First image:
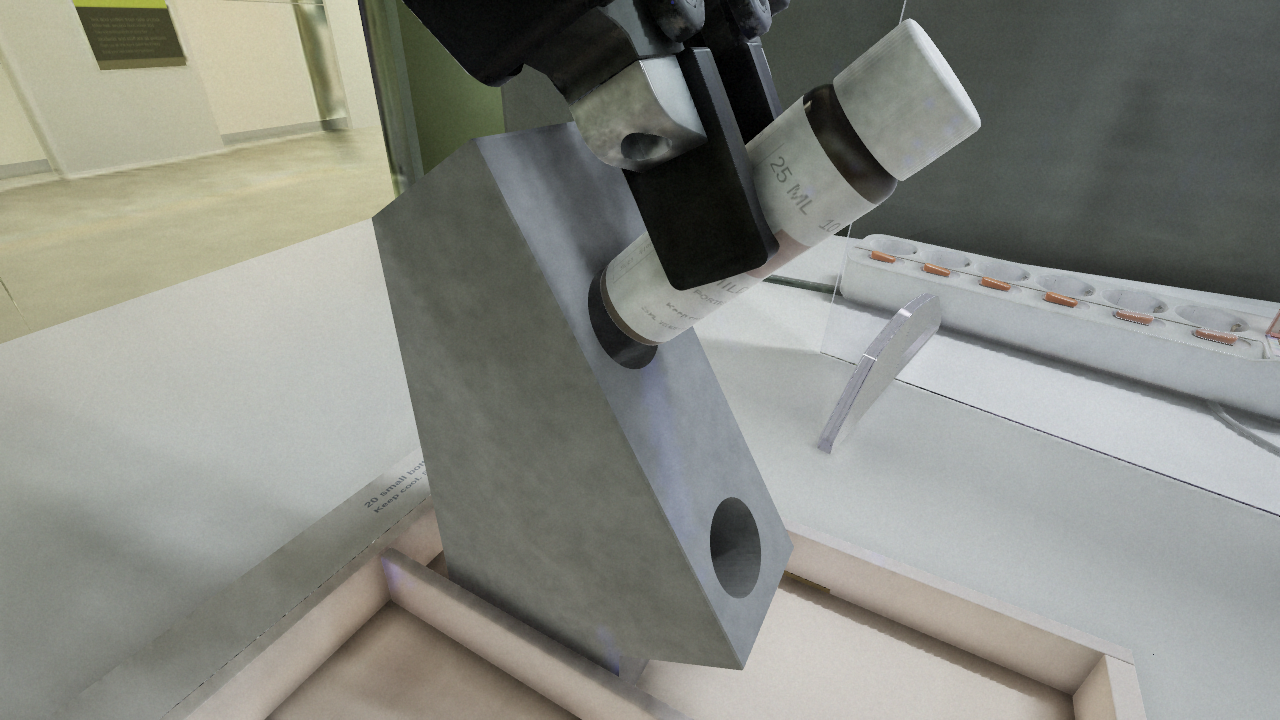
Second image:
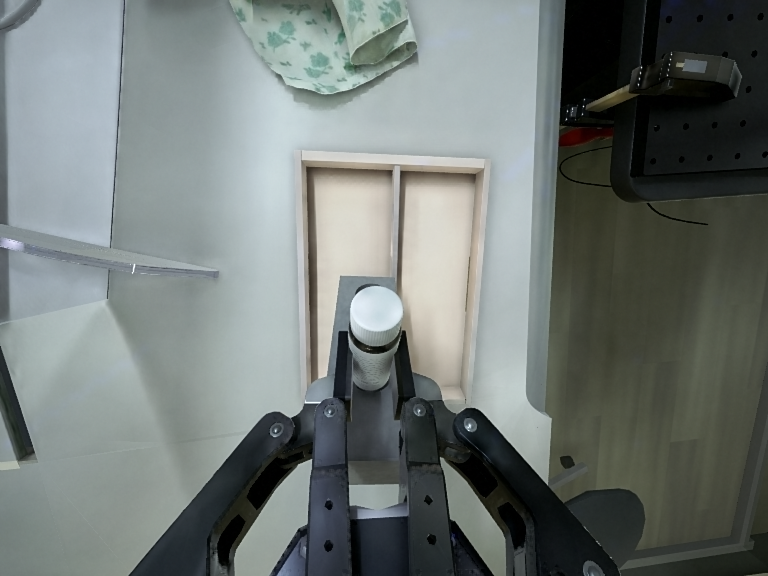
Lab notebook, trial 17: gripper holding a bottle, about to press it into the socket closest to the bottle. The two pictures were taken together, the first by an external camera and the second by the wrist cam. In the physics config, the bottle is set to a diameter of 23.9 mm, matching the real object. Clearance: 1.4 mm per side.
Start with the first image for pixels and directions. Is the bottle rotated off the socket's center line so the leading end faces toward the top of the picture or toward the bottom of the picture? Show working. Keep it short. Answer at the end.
Leading end at (635, 305)
50 mm back along its center line: (802, 179)
If it were straight, that would be at (830, 231)
The difference has a component of 58.2 px toward the top of the picture
At about 5.26 px/mm, that's 58.2 / 5.26 = 11.1 mm
Its rear end leans asin(11.1 / 50) = 13° that way, so its leading end points toward the bottom of the picture
=> Down

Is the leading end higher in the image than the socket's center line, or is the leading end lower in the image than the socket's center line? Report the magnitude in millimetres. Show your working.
Leading end at (635, 305), socket at (625, 317)
Gap along the axis ≈ 3.7 mm
Pushed straight in, it lands at (623, 309)
Its miss has a component of 8.1 px toward the top of the picture
Scale that way ≈ 4.0 px/mm
Offset = 8.1 / 4.0 = 2.0 mm
=> Higher, 2.0 mm

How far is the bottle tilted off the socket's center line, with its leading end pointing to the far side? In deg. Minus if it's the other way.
2
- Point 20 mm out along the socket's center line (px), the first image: (690, 293)
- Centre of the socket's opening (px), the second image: (371, 372)
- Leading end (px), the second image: (370, 372)
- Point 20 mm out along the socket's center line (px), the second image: (372, 353)
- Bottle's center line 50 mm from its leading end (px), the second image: (374, 337)
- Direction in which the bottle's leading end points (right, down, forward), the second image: [-0.07, 0.57, 0.82]
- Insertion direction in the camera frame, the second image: [-0.06, 0.74, 0.67]
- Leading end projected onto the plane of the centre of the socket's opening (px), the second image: (370, 375)
